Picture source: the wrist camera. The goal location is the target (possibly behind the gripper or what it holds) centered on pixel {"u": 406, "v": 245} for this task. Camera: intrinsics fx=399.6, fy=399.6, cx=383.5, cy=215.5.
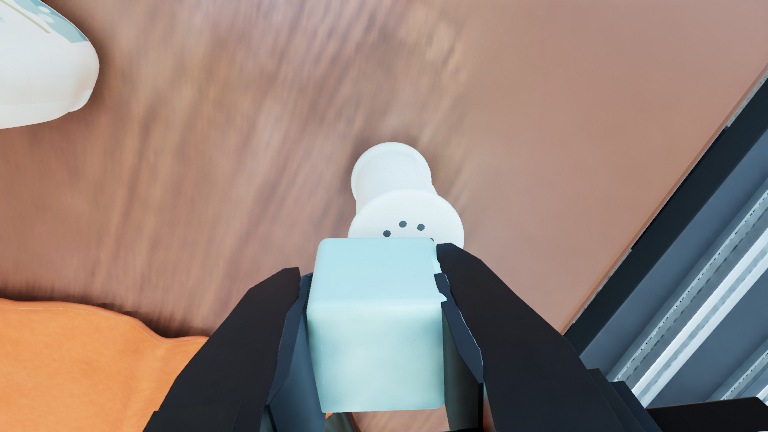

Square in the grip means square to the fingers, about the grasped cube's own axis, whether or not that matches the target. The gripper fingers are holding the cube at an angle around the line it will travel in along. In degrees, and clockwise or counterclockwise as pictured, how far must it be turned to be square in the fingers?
6.4 degrees, counterclockwise

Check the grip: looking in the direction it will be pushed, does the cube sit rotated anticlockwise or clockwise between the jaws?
It sits rotated clockwise between the jaws.

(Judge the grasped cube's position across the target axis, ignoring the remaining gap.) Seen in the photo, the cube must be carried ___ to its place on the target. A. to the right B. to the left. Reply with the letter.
A

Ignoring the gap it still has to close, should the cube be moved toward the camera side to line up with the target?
Yes

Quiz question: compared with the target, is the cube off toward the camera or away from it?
Away from it
